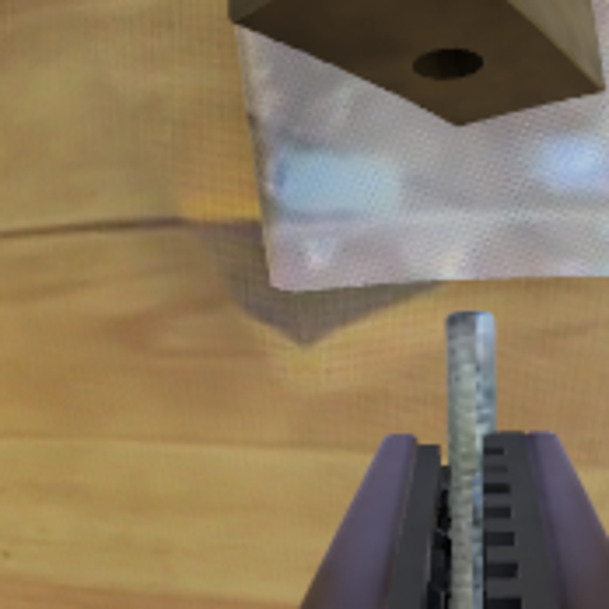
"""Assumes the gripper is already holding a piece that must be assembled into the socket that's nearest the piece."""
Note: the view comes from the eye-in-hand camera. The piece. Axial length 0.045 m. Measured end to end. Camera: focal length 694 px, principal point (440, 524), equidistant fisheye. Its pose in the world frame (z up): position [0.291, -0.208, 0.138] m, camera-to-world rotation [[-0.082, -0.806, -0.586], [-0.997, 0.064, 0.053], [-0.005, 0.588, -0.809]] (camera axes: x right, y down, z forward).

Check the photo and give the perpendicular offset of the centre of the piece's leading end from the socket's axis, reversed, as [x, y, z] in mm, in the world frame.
[0.1, 0.1, 0.2]

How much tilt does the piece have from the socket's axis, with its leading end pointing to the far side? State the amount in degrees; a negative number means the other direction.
2

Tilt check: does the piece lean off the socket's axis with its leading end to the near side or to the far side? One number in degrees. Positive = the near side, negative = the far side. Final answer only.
-2

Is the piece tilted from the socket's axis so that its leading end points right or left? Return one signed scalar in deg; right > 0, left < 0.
3

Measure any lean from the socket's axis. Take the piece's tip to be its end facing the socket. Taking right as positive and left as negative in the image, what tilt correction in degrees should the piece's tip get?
-3°

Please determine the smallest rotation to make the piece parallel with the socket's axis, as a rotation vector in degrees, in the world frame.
[1, -2, 3]

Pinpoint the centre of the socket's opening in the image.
(447, 64)

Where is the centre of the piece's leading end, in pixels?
(469, 313)

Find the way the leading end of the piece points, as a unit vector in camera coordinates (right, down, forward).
[-0.01, -0.99, -0.16]

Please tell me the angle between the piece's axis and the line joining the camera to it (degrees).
82 degrees

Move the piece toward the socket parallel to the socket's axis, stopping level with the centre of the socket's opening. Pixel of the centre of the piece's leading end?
(449, 65)
